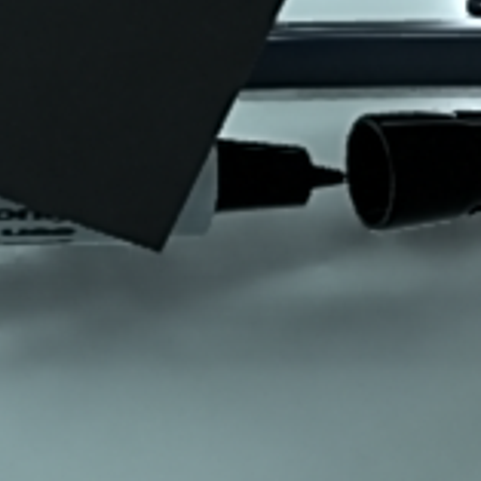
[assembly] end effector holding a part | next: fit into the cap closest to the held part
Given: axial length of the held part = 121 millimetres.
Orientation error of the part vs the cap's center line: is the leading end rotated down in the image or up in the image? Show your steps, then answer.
Leading end at (342, 177)
10 mm back along its center line: (272, 176)
If it were straight, that would be at (271, 185)
The difference has a component of 8.6 px up in the image
At about 7.82 px/mm, that's 8.6 / 7.82 = 1.1 mm
Its tail end leans asin(1.1 / 10) = 6° that way, so its leading end points down in the image
So: Down
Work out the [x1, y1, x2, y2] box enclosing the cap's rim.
[347, 123, 390, 223]
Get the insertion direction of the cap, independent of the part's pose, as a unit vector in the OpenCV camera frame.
[0.97, -0.14, 0.22]
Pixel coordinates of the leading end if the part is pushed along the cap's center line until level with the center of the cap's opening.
(369, 174)
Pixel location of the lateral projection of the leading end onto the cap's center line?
(341, 176)
